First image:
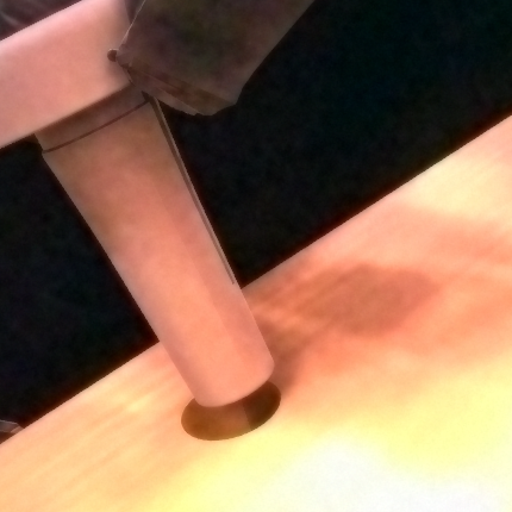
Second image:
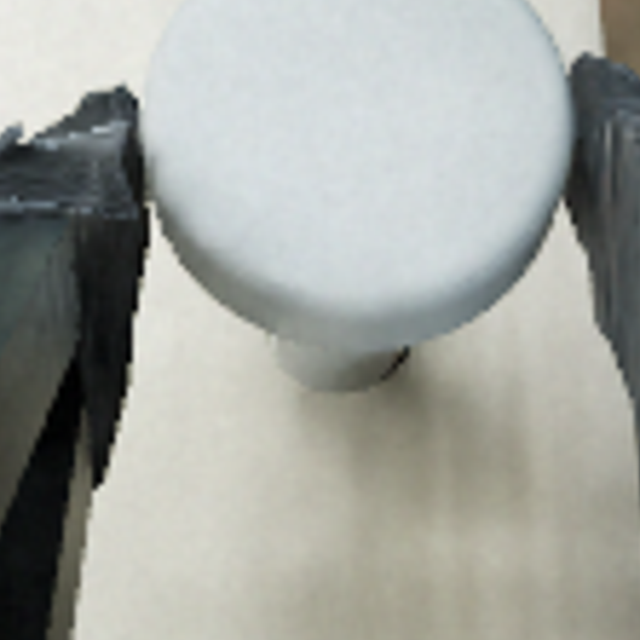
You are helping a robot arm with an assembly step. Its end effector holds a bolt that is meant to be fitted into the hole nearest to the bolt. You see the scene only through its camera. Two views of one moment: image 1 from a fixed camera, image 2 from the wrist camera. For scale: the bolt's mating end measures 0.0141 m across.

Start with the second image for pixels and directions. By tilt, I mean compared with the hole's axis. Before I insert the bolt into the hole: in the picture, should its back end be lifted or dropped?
Dropped

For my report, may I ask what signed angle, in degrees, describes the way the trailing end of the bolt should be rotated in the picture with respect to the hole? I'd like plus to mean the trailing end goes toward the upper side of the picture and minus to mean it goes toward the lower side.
-4°

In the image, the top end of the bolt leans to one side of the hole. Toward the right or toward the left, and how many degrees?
Toward the right, 11°

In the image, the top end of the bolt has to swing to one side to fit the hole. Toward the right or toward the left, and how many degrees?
Toward the left, 11°

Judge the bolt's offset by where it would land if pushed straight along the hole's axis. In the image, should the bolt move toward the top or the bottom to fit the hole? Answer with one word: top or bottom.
top

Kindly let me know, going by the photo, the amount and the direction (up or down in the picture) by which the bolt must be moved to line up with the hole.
Up, 2 mm

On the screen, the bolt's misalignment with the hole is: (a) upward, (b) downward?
(b) downward
